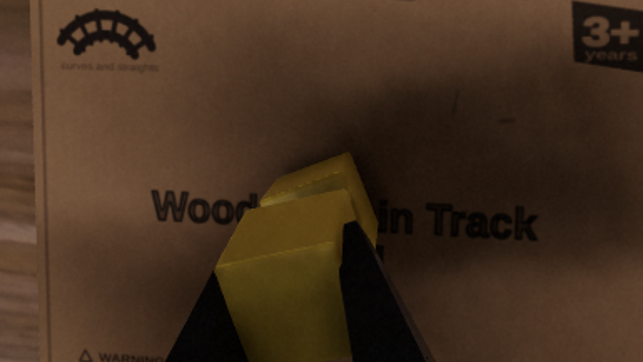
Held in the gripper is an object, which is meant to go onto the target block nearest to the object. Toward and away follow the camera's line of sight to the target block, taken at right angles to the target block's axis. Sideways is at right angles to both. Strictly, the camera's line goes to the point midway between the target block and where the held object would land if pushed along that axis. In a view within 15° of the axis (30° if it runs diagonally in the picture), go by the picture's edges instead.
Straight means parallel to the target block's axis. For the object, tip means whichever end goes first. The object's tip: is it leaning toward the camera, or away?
toward
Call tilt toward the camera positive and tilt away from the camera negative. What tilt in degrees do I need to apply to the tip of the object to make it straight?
-9°
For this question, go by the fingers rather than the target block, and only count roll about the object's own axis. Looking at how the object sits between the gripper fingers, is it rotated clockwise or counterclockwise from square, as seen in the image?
Clockwise
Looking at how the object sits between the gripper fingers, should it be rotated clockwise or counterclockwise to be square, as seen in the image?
Counterclockwise
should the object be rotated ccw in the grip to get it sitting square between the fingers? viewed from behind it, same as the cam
yes
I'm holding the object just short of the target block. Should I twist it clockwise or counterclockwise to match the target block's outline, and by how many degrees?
Counterclockwise, 7 degrees.
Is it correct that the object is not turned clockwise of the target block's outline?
No
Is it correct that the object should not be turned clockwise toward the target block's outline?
Yes
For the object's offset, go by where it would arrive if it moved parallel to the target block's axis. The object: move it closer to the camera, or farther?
Farther
